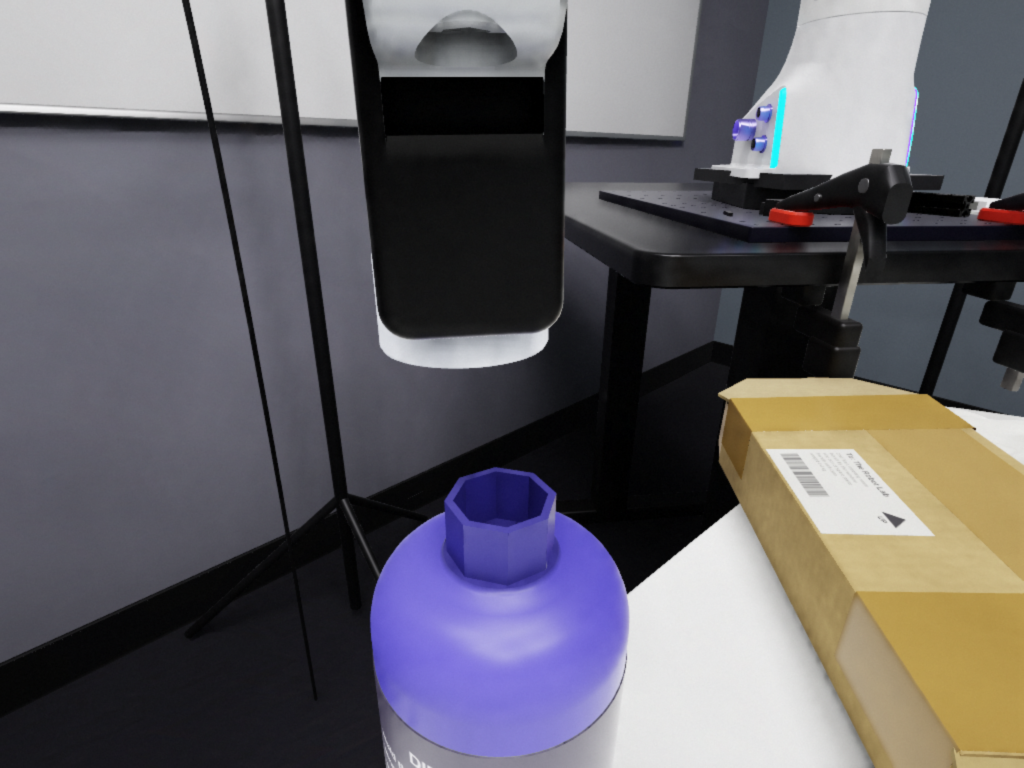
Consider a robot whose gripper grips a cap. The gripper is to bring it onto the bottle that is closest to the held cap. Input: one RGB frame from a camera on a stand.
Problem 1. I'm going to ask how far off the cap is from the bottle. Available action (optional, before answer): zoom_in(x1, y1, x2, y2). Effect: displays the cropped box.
zoom_in(300, 290, 640, 630)
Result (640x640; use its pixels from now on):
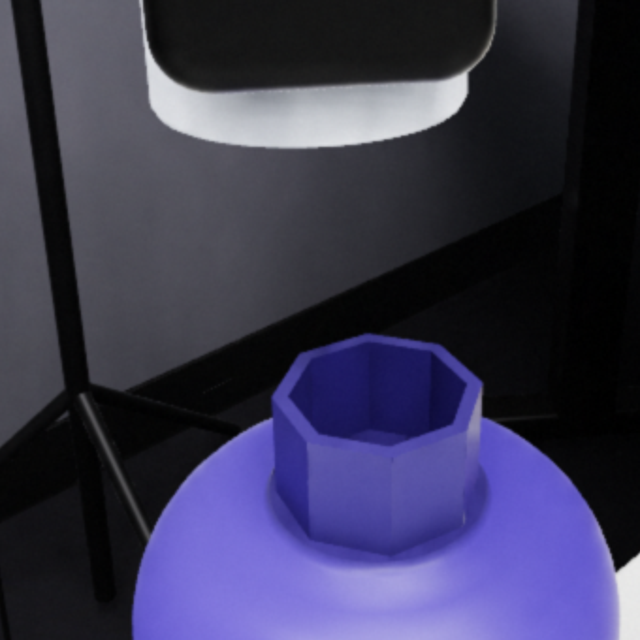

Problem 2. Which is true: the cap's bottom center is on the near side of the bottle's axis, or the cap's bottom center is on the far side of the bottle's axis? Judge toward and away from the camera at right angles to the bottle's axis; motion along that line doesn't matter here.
Near side

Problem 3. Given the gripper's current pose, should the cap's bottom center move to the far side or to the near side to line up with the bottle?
Far side

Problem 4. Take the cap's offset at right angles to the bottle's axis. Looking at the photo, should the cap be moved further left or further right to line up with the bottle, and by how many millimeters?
Further right, 6 mm

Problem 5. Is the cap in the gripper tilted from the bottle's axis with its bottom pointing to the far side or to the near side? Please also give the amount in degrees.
Near side, 3 degrees

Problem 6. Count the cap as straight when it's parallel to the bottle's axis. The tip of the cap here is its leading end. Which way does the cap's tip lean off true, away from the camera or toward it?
Toward

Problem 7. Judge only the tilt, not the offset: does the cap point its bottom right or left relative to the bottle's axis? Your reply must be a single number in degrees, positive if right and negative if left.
+1

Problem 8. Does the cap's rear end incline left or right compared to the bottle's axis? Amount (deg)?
Left, 1 degree

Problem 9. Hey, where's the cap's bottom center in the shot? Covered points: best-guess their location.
(310, 98)

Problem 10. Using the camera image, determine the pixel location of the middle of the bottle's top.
(379, 389)

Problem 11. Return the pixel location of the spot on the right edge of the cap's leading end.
(466, 95)

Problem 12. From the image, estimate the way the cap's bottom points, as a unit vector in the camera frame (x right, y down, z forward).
[0.01, 0.94, 0.35]

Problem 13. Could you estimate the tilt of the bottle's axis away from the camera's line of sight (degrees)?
55 degrees

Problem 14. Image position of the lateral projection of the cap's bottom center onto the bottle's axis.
(381, 89)

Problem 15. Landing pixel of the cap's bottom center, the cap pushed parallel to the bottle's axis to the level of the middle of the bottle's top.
(318, 405)
